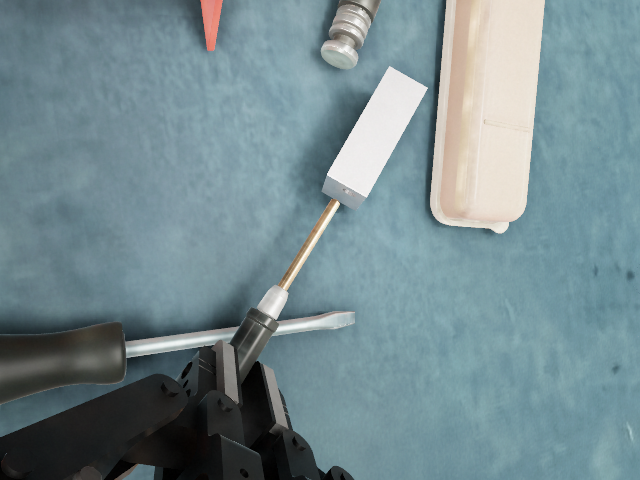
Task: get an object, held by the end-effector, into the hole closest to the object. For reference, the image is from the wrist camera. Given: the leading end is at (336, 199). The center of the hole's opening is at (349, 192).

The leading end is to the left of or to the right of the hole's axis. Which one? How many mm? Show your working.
Leading end at (336, 199), hole at (349, 192)
Gap along the axis ≈ 4.1 mm
Pushed straight in, it lands at (341, 191)
Its miss has a component of 7.4 px to the left
Scale that way ≈ 2.38 px/mm
Offset = 7.4 / 2.38 = 3.1 mm
Final answer: Left, 3.1 mm
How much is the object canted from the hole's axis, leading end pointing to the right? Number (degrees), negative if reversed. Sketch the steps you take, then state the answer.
Leading end at (336, 199)
50 mm back along its center line: (274, 301)
If it were straight, that would be at (277, 303)
The difference has a component of 4.4 px to the left
At about 2.48 px/mm, that's 4.4 / 2.48 = 1.8 mm
Its tail end leans asin(1.8 / 50) = 2° that way, so its leading end points to the right
Final answer: 2
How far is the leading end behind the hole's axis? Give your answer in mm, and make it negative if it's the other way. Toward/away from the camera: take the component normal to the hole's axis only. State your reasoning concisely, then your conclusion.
Leading end at (336, 199), hole at (349, 192)
Gap along the axis ≈ 4.1 mm
Pushed straight in, it lands at (341, 191)
Its miss has a component of 3.0 px away from the viewer
Scale that way ≈ 0.62 px/mm
Offset = 3.0 / 0.62 = 4.8 mm
Final answer: 4.8
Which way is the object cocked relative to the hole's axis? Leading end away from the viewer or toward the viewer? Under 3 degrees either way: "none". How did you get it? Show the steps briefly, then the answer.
If it were straight, the object would be seen about 76° from end-on
It's seen about 71° from end-on
Its tail end leans 76 - 71 = 5° toward the viewer, so its leading end points away from the viewer
Final answer: Away
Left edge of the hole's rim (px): (342, 189)
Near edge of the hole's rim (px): (350, 191)
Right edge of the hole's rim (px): (356, 196)
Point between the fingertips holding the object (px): (231, 383)
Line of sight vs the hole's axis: 75 degrees
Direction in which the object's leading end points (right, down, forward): [0.51, -0.83, 0.24]
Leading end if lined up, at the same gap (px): (344, 201)
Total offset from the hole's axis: 5.8 mm
